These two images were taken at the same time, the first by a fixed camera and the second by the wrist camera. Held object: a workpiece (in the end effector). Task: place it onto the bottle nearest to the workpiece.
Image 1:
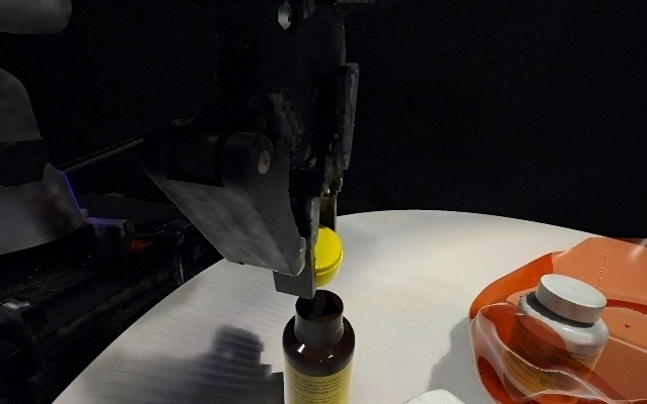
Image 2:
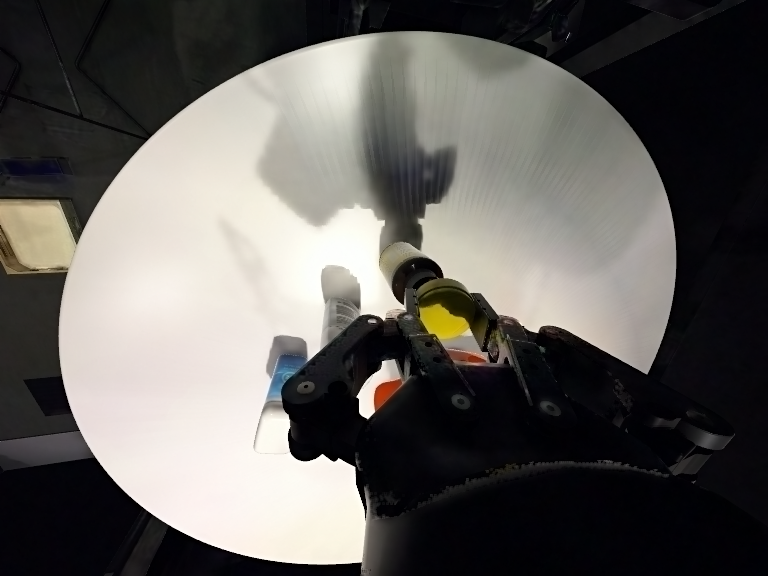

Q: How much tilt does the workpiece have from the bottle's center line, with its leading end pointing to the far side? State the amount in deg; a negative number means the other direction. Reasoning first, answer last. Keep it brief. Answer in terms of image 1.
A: If it were straight, the workpiece would be seen about 57° from end-on
It's seen about 43° from end-on
Its rear end leans 57 - 43 = 14° to the near side, so its leading end points to the far side
Answer: 14
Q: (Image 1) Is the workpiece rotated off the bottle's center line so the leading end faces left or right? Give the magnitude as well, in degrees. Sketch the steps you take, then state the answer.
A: Leading end at x=306, y=260
10 mm back along its center line: x=308, y=248
If it were straight, that would be at x=307, y=246
The difference has a component of 1.7 px right
At about 1.71 px/mm, that's 1.7 / 1.71 = 1.0 mm
Its rear end leans asin(1.0 / 10) = 6° that way, so its leading end points left
Answer: 6 degrees left
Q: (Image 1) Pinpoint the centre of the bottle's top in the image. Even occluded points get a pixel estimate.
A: x=319, y=304
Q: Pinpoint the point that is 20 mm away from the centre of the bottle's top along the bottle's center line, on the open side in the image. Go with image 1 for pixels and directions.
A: x=320, y=279
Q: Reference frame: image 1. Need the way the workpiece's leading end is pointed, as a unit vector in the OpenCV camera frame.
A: [-0.13, 0.81, 0.57]
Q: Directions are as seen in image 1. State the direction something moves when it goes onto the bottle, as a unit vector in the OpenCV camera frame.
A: [-0.02, 0.94, 0.35]
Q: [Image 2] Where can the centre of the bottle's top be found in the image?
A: x=427, y=294
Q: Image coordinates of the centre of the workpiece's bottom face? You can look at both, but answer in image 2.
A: x=440, y=303
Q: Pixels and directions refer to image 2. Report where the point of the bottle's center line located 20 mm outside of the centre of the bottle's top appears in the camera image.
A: x=437, y=304
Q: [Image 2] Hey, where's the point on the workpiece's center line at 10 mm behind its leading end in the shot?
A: x=443, y=312
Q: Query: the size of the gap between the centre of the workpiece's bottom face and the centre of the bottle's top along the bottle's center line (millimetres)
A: 34.2
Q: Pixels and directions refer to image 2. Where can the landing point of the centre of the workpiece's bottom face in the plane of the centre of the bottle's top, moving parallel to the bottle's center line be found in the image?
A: x=424, y=286
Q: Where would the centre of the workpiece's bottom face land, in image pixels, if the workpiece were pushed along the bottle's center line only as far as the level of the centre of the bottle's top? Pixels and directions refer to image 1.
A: x=306, y=306
